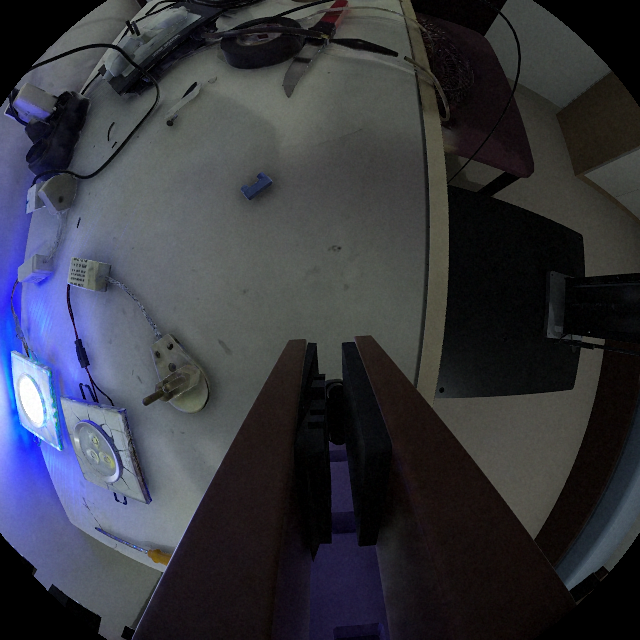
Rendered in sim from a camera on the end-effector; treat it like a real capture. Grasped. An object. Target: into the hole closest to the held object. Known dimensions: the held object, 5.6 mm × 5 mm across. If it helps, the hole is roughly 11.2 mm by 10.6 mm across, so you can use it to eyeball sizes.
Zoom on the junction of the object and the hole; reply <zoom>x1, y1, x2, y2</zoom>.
<zoom>220, 330, 500, 610</zoom>
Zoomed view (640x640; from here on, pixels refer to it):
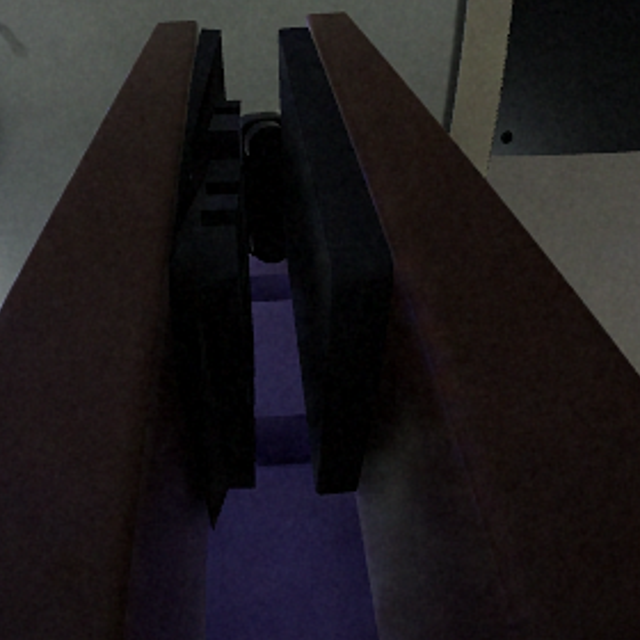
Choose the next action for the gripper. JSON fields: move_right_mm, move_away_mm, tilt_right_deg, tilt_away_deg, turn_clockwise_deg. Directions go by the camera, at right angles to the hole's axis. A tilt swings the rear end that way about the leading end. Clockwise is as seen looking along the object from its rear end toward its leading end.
{"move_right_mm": 2.2, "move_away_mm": 1.9, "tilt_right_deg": 0, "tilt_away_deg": 1, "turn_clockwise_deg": 11}
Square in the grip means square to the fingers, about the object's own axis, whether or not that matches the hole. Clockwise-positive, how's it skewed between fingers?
-11°
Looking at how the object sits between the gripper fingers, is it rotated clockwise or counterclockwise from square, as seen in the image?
Counterclockwise
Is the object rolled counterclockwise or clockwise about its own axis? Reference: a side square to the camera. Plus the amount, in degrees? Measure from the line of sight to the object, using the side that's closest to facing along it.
counterclockwise, 13°
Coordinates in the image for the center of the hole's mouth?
(289, 438)
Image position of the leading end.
(269, 254)
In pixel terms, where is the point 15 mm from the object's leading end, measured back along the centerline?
(264, 136)
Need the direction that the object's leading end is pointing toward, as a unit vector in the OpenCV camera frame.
[0.05, 1.00, 0.06]
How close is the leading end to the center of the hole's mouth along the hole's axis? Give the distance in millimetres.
34.1 mm
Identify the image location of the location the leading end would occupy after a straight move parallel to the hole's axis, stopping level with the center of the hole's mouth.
(274, 448)
